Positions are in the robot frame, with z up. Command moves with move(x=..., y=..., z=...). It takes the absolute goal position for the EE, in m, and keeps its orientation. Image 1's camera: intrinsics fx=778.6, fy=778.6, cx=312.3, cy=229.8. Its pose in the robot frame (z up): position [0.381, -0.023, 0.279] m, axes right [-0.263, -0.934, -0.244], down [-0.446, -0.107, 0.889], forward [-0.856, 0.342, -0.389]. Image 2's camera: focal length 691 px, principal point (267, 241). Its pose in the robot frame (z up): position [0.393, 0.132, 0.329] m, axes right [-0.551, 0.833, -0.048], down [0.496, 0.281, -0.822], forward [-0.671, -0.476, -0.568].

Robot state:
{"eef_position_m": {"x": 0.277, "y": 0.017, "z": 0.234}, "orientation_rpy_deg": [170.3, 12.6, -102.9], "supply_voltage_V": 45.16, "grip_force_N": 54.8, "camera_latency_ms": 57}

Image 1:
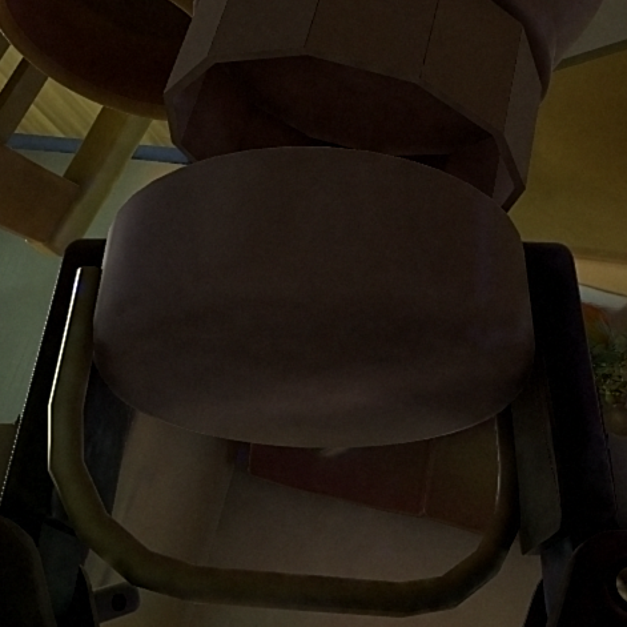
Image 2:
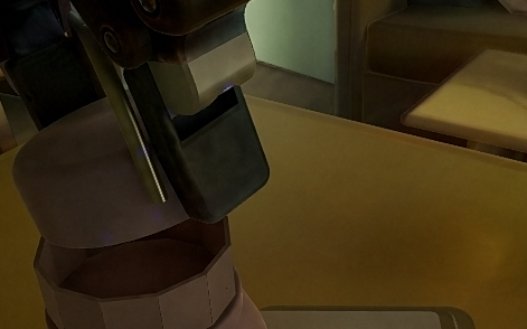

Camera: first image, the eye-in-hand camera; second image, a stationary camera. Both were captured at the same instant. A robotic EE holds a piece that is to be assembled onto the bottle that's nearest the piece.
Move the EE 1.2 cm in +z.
move(x=0.277, y=0.017, z=0.246)

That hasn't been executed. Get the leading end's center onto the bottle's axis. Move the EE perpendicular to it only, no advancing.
move(x=0.283, y=0.015, z=0.234)

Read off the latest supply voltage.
45.16 V
